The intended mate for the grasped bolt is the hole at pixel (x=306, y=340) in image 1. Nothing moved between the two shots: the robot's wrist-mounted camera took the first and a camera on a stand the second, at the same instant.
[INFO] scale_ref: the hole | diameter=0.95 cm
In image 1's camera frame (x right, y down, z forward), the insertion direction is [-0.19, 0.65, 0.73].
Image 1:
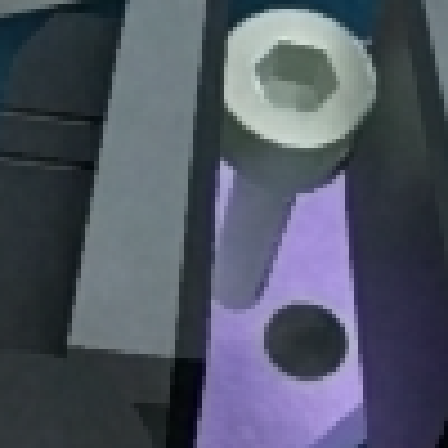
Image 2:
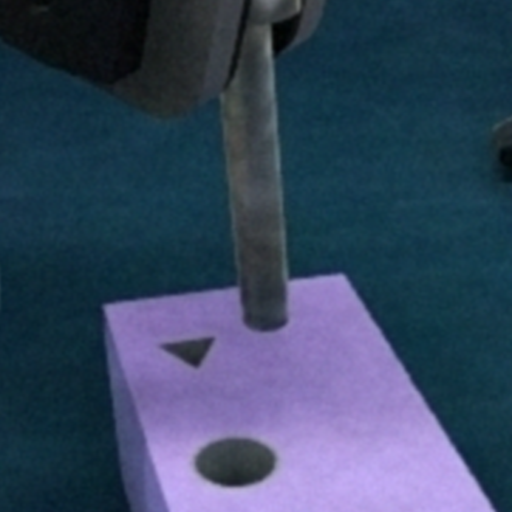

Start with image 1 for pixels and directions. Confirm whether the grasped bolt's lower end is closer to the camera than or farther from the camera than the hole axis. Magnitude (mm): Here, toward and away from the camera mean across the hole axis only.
Closer, 3.1 mm
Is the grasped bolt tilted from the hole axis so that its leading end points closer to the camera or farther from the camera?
Farther
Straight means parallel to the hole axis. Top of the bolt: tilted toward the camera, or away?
Toward
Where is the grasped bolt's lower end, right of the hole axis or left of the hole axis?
Left
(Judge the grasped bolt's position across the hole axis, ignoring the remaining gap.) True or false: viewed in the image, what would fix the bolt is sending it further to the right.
True
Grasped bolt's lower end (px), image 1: [236, 287]
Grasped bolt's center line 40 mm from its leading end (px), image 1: [293, 87]
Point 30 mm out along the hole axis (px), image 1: [357, 214]
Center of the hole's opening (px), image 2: [235, 461]
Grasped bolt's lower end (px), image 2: [266, 322]
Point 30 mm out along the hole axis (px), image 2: [226, 227]
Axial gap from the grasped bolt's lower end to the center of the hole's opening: 14.0 mm
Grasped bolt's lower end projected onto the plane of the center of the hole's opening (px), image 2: [268, 420]
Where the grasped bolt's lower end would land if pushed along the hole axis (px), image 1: [223, 339]
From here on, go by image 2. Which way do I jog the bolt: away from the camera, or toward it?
toward
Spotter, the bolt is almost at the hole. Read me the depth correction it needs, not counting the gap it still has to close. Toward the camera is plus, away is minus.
+8.4 mm
